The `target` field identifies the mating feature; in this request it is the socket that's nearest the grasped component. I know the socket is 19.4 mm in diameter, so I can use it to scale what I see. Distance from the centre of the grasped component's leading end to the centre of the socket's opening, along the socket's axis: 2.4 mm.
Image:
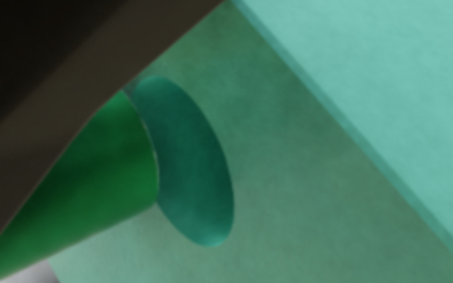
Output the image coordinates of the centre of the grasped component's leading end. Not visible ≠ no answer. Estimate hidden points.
(124, 142)
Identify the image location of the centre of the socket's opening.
(177, 161)
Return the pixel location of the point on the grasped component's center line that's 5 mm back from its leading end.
(85, 158)
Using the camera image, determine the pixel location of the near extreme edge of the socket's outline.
(221, 145)
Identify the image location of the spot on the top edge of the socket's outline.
(142, 78)
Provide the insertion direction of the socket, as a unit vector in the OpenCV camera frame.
[0.81, -0.29, 0.51]
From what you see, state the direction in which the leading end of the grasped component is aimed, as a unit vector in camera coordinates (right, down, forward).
[0.81, -0.29, 0.51]
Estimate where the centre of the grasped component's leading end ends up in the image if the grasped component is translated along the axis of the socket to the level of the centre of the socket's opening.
(141, 135)
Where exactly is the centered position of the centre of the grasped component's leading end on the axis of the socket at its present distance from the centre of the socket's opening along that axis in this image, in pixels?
(159, 169)
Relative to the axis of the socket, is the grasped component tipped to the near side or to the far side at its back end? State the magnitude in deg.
0 degrees
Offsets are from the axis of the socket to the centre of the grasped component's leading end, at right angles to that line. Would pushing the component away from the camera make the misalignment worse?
Yes
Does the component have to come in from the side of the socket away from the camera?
Yes
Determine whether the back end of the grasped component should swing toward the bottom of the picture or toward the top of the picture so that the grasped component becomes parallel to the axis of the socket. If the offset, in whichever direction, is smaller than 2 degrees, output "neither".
neither
